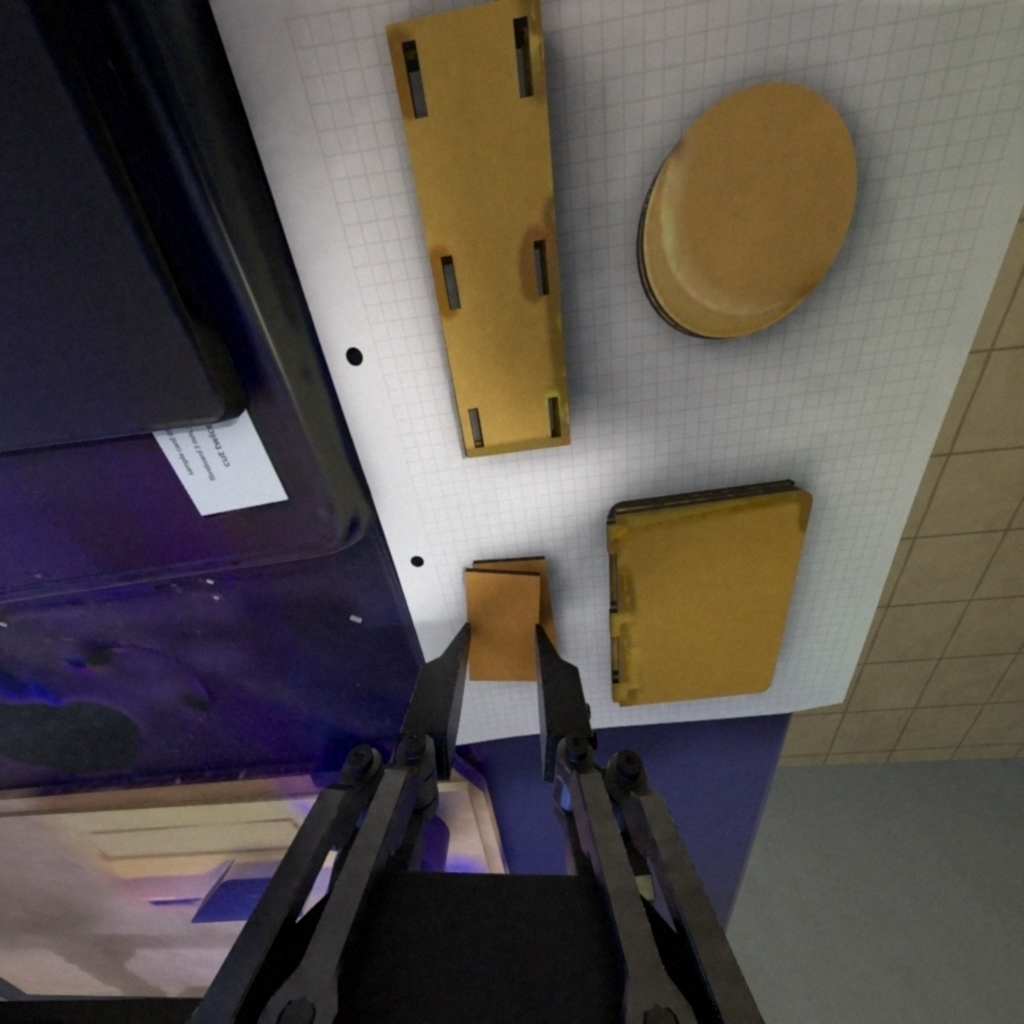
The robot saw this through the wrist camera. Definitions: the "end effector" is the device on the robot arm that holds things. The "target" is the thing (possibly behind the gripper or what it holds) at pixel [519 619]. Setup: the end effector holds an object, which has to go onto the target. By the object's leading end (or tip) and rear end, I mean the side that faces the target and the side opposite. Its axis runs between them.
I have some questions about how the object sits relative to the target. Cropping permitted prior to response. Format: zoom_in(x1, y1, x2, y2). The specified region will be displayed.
zoom_in(370, 500, 610, 740)
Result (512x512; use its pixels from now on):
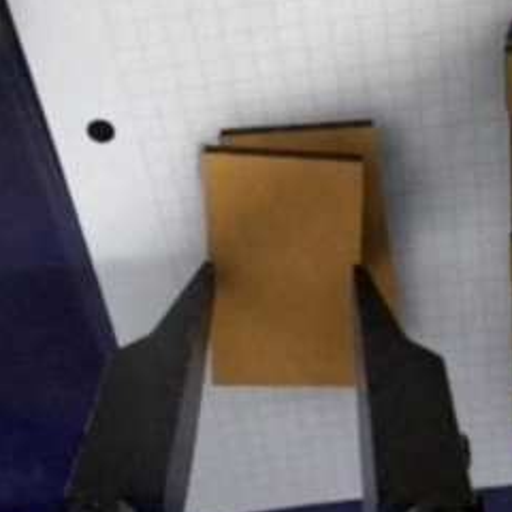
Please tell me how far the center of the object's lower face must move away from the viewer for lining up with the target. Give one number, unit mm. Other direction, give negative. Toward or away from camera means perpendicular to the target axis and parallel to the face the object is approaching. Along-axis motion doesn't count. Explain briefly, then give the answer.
Leading end at [286, 270], target at [318, 254]
Gap along the axis ≈ 1.1 mm
Pushed straight on, it lands at [286, 267]
Its miss has a component of 13.7 px away from the viewer
Scale that way ≈ 3.71 px/mm
Offset = 13.7 / 3.71 = 3.7 mm
Answer: -3.7
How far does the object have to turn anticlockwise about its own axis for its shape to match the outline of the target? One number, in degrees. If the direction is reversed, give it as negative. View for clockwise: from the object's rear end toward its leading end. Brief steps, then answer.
Across its leading end, its midline runs from [210, 268] to [362, 273]
Matched to the target, that would run from [211, 277] to [362, 264]
So it's rolled about 8° clockwise
Answer: +8
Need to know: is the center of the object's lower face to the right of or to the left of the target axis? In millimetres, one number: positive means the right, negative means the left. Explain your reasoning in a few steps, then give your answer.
Leading end at [286, 270], target at [318, 254]
Gap along the axis ≈ 1.1 mm
Pushed straight on, it lands at [286, 267]
Its miss has a component of 31.3 px to the left
Scale that way ≈ 4.72 px/mm
Offset = 31.3 / 4.72 = 6.6 mm
Answer: -6.6
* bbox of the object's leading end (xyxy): [205, 144, 371, 378]
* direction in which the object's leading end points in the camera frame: [0.01, -0.41, 0.91]
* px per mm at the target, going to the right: 4.7
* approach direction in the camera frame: [0.01, -0.41, 0.91]
